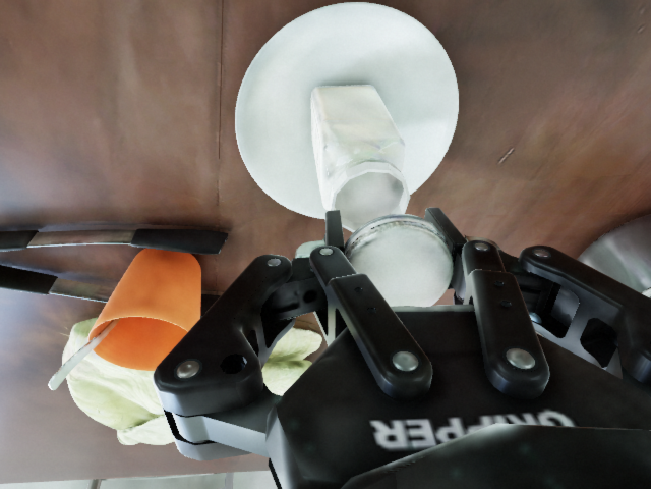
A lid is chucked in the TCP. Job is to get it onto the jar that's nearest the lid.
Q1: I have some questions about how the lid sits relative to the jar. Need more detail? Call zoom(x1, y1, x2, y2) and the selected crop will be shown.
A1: zoom(280, 150, 490, 360)
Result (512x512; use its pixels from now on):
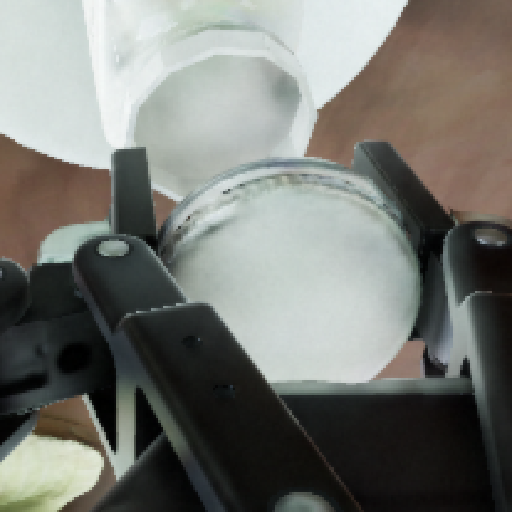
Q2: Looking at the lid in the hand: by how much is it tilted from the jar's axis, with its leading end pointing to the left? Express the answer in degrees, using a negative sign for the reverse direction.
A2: 0
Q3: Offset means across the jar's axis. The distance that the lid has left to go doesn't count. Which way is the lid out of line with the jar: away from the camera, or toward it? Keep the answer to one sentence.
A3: It is out of line away from the camera.
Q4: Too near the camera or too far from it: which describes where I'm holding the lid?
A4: Too far from it.
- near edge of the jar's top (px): (194, 53)
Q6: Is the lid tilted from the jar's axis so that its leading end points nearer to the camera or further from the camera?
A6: further
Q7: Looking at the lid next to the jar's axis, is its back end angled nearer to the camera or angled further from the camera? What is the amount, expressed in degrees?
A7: nearer, 16°
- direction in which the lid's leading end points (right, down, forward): [-0.01, -0.48, 0.88]
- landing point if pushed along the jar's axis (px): (232, 140)
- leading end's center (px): (277, 276)
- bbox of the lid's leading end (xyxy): [145, 154, 410, 381]
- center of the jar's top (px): (220, 131)
